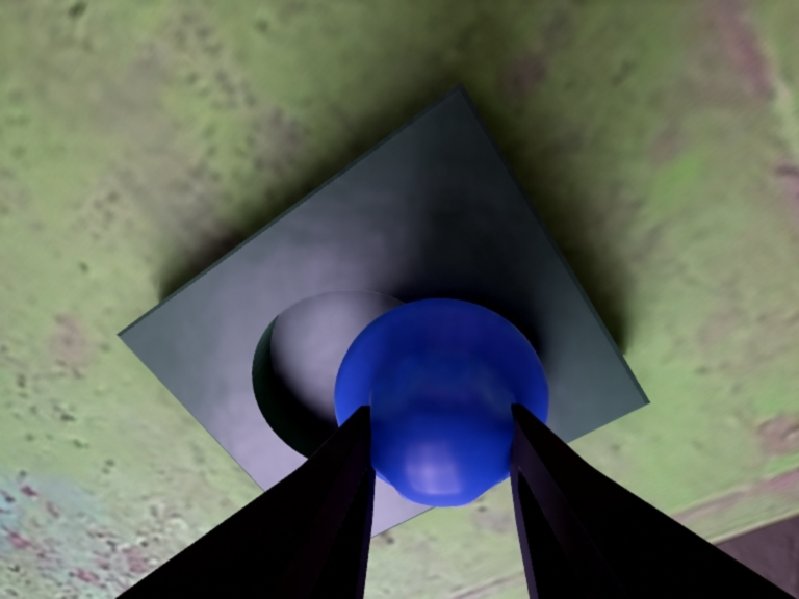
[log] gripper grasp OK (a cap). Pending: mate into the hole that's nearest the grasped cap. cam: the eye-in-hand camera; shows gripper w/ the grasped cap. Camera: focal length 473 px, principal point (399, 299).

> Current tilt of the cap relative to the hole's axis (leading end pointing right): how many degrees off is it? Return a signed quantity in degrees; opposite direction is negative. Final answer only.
2
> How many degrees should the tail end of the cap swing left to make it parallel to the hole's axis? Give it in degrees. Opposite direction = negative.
-2
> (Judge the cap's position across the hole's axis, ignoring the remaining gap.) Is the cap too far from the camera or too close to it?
Too close to the camera, by 4.6 mm.
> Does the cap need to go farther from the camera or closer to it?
Farther from the camera, by 4.6 mm.
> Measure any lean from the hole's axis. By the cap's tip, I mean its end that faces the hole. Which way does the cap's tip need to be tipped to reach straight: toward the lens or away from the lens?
Toward the lens, by 5°.
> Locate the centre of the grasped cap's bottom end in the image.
(439, 399)
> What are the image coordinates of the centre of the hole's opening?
(354, 387)
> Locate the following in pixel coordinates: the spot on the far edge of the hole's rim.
(347, 470)
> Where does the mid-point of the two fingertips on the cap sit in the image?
(440, 425)
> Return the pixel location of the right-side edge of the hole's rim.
(458, 400)
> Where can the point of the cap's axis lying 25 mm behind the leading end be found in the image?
(440, 452)
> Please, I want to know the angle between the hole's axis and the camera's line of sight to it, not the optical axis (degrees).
32°
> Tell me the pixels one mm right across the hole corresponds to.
3.5
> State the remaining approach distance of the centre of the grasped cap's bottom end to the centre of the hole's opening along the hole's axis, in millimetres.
8.4 mm
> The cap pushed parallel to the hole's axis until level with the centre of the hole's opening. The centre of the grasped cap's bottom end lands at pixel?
(439, 383)
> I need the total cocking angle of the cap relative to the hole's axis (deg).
6°
